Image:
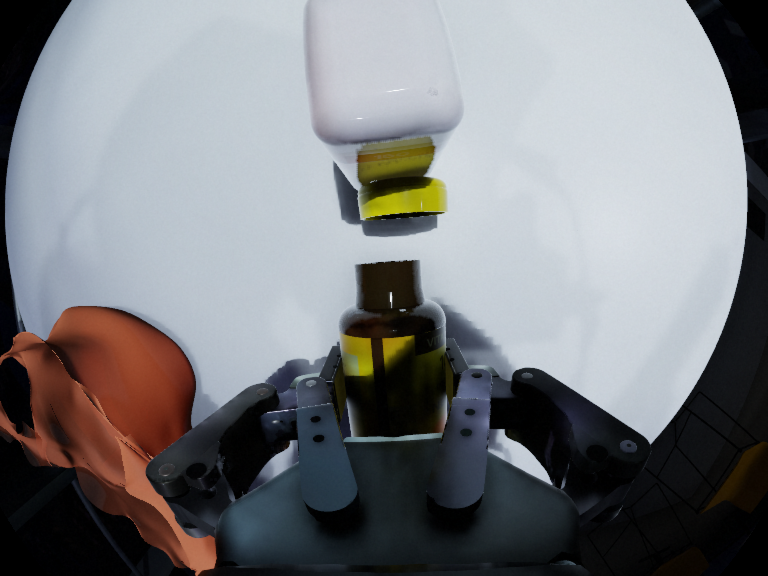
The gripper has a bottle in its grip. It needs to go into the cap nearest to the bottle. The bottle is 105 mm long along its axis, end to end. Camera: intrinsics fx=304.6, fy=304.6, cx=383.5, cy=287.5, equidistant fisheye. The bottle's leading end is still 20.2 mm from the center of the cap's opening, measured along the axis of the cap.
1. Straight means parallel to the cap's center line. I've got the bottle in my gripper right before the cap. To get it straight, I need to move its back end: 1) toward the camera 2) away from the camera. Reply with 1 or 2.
2
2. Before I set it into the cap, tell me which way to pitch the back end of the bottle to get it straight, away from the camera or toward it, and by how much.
Away from the camera by 4°
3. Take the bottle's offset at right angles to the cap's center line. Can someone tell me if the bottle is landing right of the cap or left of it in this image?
It's landing left of it.
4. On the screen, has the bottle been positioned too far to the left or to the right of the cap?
It has been positioned too far to the left.
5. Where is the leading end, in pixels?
(387, 261)
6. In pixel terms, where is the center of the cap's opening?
(404, 215)
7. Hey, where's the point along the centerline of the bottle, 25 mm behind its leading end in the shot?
(391, 315)
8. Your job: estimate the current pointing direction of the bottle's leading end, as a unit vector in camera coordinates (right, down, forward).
[-0.07, -0.99, -0.10]
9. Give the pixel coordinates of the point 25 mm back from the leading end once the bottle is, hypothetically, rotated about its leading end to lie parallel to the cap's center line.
(391, 314)
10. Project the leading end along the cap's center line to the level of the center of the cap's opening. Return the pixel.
(383, 217)
